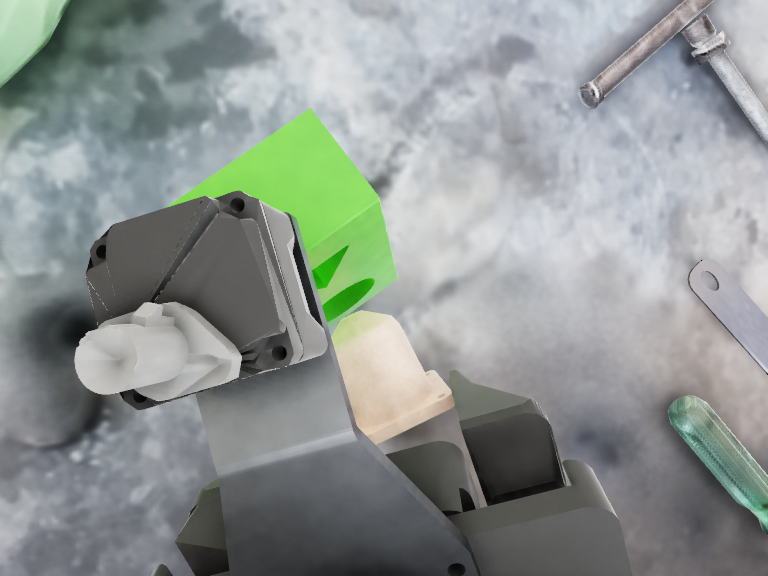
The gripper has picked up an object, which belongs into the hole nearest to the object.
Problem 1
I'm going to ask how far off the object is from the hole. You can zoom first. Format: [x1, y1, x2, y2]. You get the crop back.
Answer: [210, 250, 470, 510]
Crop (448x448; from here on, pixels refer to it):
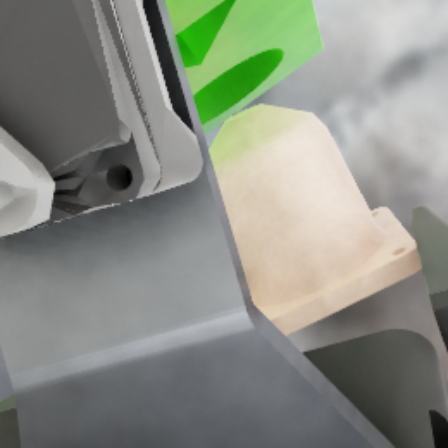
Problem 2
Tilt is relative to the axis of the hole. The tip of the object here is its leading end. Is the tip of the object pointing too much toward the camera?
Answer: Yes
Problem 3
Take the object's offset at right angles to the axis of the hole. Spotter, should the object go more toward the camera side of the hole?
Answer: No
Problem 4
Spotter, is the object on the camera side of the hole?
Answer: Yes
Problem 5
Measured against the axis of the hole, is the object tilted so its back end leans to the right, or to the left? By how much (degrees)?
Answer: Left, 10°
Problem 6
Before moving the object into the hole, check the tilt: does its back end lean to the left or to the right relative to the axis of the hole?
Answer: Left
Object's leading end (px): (243, 113)
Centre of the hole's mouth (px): (226, 92)
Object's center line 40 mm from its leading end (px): (320, 274)
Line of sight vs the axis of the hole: 77°
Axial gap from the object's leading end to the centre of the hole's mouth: 8.2 mm
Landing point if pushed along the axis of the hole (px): (222, 83)
